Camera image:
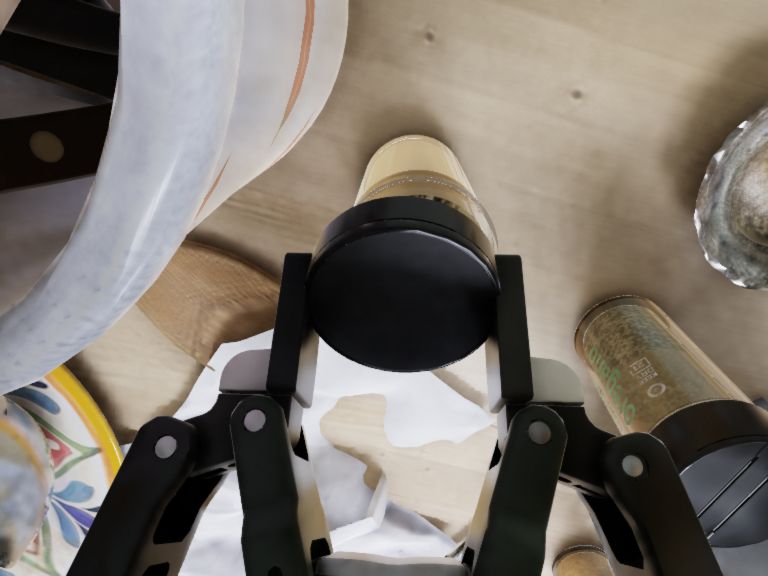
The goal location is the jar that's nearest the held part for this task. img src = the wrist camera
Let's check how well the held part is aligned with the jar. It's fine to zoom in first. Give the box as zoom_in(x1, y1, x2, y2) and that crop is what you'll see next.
zoom_in(220, 100, 590, 470)
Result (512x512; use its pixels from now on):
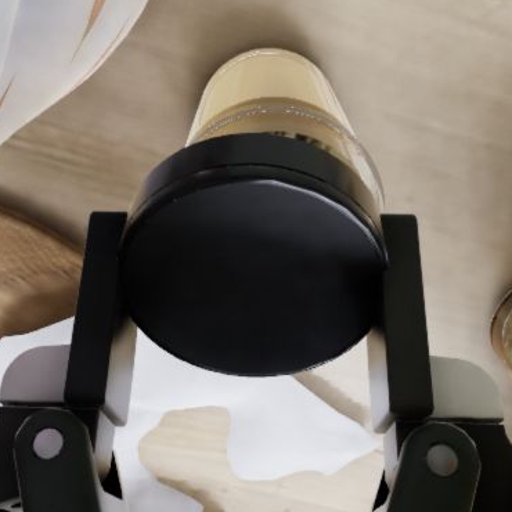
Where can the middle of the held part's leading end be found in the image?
(253, 245)
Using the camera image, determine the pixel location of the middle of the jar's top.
(274, 229)
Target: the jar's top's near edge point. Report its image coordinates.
(272, 120)
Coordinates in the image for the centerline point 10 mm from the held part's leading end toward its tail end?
(251, 278)
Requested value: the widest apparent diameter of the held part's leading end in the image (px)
258 px
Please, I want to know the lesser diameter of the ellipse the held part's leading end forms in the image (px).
201 px
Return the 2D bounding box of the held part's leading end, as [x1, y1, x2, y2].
[126, 132, 384, 333]
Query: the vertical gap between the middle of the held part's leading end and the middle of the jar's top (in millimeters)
8.6 mm
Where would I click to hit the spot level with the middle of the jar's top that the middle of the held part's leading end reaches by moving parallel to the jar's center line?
(253, 228)
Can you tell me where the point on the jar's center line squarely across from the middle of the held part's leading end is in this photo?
(275, 246)
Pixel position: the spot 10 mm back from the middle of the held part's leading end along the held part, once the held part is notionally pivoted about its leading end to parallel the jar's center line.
(253, 267)
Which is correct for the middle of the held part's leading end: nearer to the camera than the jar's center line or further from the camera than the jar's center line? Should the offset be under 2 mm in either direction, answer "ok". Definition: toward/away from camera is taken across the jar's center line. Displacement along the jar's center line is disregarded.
ok
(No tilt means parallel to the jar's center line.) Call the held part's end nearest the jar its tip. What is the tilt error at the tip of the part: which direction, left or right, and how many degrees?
Right, 2°
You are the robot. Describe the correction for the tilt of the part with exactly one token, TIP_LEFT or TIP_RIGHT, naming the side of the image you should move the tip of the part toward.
TIP_LEFT
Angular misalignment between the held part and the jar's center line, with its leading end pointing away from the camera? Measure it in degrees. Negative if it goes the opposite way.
-15
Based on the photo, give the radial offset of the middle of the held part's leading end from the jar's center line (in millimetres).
4.3 mm
